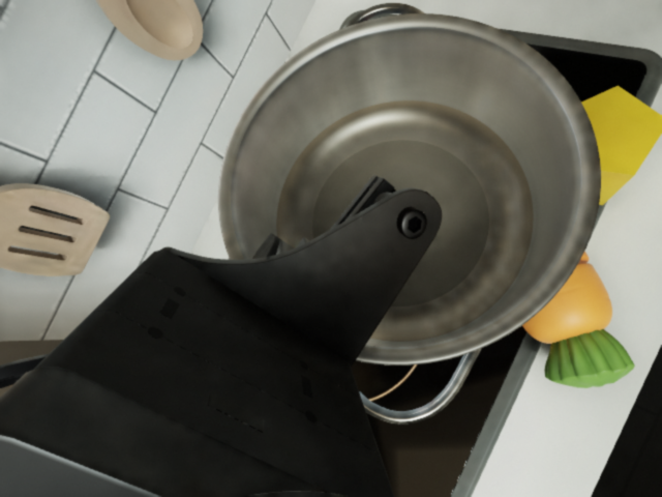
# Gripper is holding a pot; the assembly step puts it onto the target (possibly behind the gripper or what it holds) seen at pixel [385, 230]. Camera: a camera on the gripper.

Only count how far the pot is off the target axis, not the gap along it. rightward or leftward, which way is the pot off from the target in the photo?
rightward
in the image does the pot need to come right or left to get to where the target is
left
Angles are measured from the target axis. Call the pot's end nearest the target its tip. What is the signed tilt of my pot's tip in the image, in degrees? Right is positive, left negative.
-8°
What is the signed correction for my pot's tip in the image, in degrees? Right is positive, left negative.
8°
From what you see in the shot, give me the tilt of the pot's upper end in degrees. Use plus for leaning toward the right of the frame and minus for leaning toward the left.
8°
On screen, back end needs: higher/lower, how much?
Lower, 2°
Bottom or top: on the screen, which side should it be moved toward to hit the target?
top
